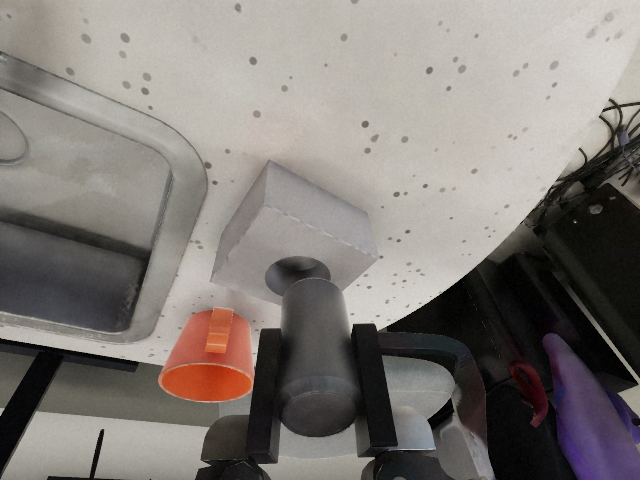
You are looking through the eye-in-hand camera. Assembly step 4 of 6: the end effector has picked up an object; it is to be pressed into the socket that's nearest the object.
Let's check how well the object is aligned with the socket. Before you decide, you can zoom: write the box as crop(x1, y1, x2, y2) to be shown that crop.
crop(150, 230, 400, 480)
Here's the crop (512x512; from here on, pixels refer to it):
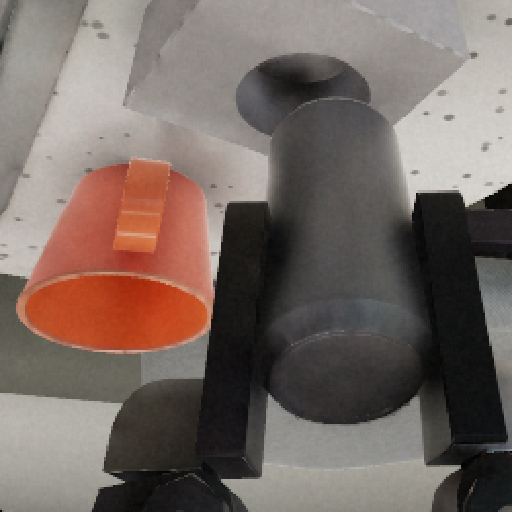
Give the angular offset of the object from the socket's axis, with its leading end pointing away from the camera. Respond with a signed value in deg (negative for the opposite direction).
+14
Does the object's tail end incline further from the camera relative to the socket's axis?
no
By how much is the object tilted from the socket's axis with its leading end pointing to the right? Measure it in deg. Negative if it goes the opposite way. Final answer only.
0
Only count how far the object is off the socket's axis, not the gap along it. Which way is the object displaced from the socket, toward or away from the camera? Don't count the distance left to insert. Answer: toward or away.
away
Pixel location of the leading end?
(334, 140)
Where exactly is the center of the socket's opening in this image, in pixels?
(303, 100)
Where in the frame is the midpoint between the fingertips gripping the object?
(341, 219)
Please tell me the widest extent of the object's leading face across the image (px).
114
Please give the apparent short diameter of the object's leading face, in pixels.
90
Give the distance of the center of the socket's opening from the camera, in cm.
15.1 cm
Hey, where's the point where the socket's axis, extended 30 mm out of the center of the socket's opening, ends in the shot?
(304, 219)
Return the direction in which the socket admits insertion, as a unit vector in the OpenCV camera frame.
[-0.06, -0.68, 0.73]
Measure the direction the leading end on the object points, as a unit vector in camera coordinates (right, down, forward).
[-0.05, -0.48, 0.88]
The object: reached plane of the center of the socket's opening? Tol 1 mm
no
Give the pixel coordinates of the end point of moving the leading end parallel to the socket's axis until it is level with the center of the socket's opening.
(332, 104)
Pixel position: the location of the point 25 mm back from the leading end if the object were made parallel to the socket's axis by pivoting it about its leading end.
(339, 248)
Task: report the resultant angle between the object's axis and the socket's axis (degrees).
14
